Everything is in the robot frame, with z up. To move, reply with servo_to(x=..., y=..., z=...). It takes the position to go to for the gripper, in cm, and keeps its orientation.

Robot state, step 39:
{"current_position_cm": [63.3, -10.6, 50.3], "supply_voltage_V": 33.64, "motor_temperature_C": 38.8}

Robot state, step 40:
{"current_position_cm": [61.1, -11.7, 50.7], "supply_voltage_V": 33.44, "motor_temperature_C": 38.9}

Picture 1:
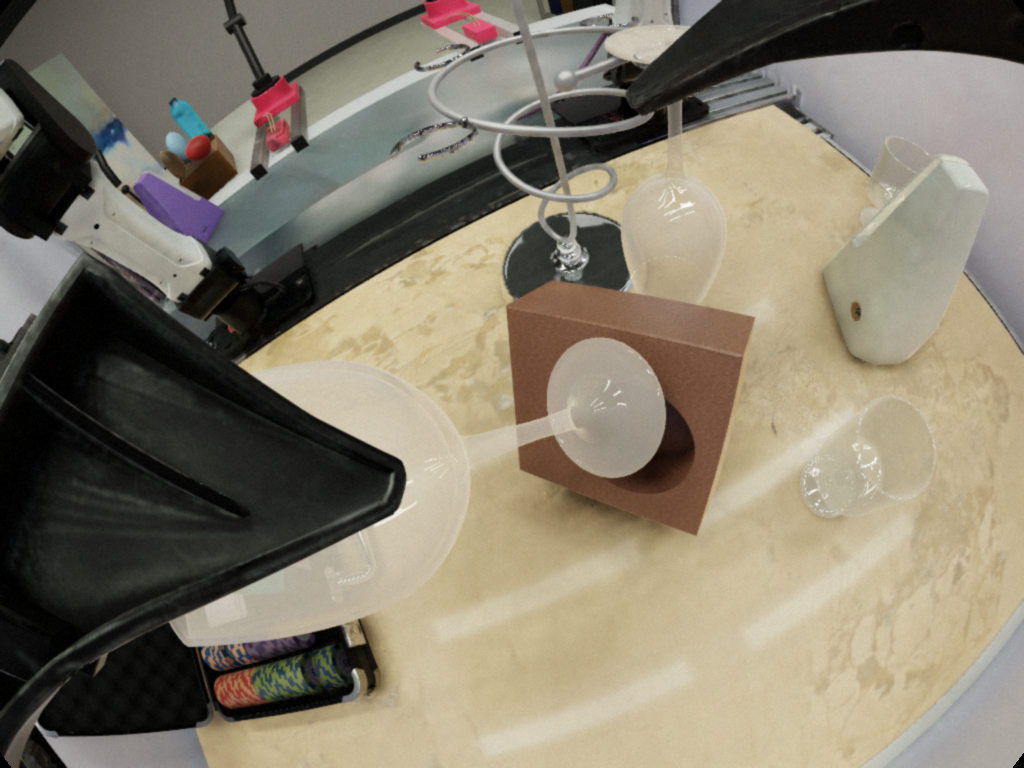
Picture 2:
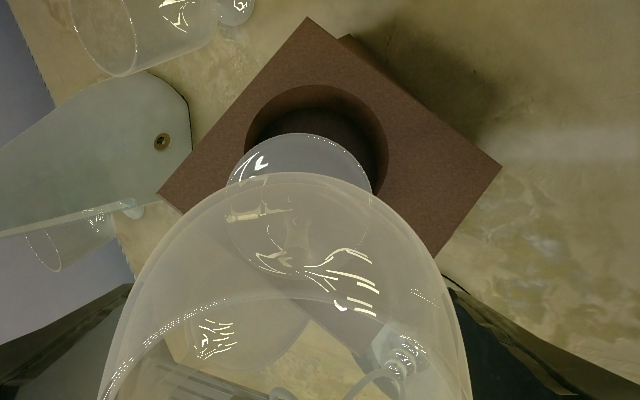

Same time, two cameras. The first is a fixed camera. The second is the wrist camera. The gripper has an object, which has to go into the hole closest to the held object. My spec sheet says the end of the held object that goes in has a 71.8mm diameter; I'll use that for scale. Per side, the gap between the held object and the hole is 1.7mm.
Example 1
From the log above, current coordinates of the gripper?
[61.1, -11.7, 50.7]
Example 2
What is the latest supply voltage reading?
33.44 V
